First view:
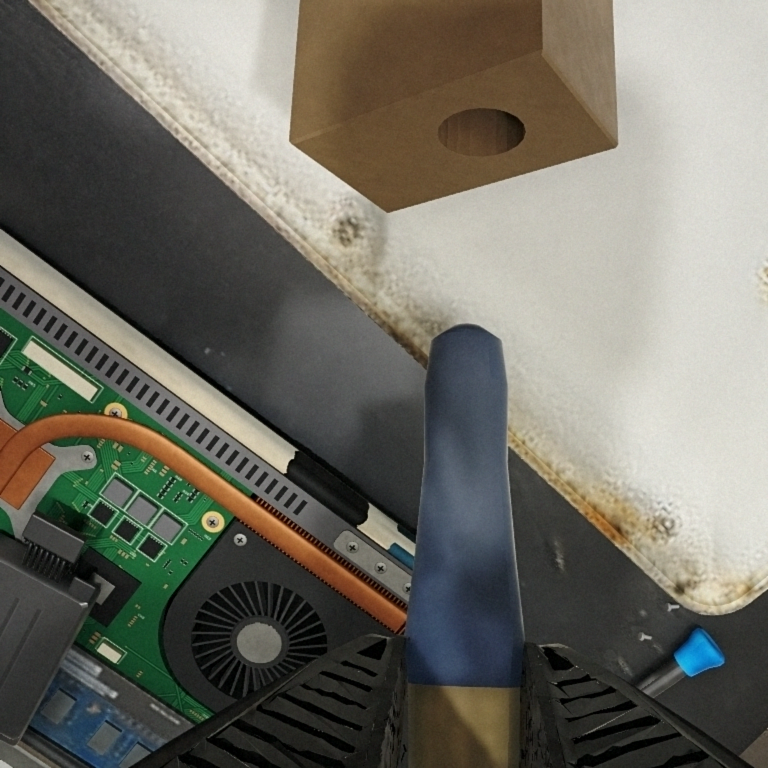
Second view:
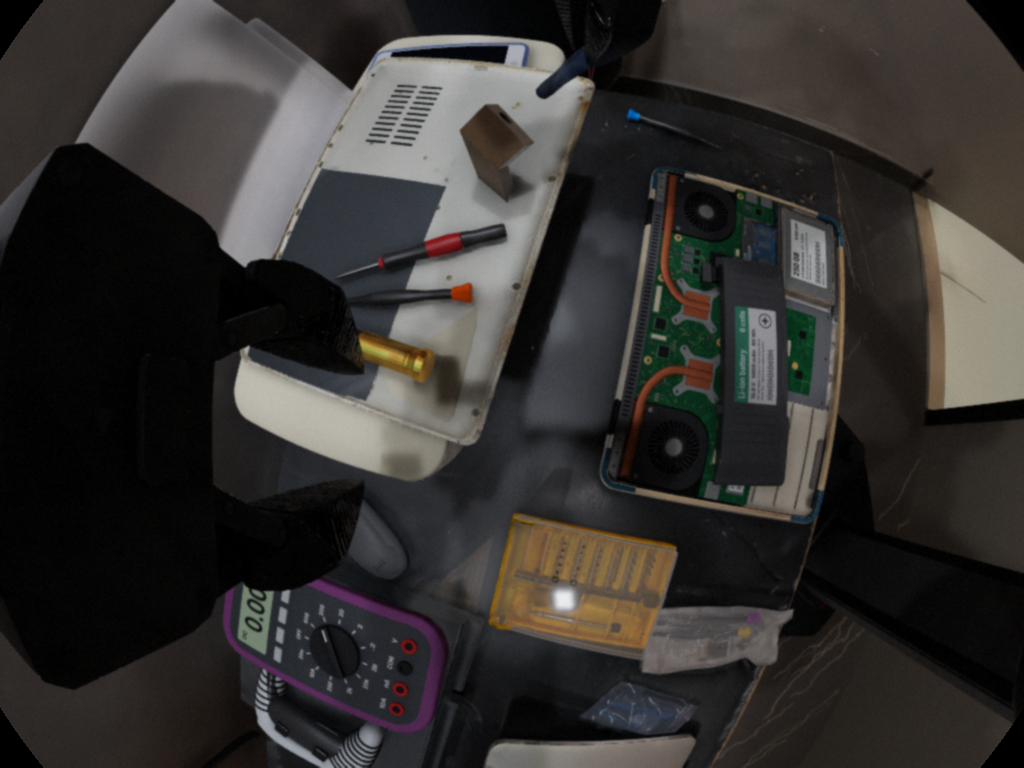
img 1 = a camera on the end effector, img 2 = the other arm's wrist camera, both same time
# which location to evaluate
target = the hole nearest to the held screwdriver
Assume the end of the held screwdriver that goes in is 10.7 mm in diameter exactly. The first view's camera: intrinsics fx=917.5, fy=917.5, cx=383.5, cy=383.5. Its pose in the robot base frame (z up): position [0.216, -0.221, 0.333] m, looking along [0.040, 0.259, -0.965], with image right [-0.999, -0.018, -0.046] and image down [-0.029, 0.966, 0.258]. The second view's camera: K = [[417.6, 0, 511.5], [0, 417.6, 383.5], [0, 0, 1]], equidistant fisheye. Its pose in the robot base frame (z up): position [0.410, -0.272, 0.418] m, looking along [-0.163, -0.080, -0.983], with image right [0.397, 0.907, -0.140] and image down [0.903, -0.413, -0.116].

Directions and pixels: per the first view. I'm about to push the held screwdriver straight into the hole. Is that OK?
Not yet. Move the held screwdriver 2 mm right and 4 mm towards the camera. Then slide it straight in.
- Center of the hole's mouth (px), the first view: (481, 133)
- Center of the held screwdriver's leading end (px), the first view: (466, 328)
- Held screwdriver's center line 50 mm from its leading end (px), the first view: (463, 737)
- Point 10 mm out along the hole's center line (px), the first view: (480, 200)
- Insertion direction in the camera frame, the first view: [0.04, -0.96, 0.29]
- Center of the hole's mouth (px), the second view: (505, 118)
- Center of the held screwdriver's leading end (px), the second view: (538, 96)
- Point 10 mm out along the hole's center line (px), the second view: (516, 108)
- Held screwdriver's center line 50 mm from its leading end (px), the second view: (596, 49)
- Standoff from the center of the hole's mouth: 27 mm
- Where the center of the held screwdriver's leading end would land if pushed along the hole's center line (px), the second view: (510, 121)
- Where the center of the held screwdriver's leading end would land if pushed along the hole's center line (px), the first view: (469, 149)
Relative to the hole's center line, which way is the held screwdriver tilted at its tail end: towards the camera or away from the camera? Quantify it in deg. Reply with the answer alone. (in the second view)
Away, 1°
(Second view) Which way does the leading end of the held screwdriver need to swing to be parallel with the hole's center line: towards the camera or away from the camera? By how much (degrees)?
Away, 1°
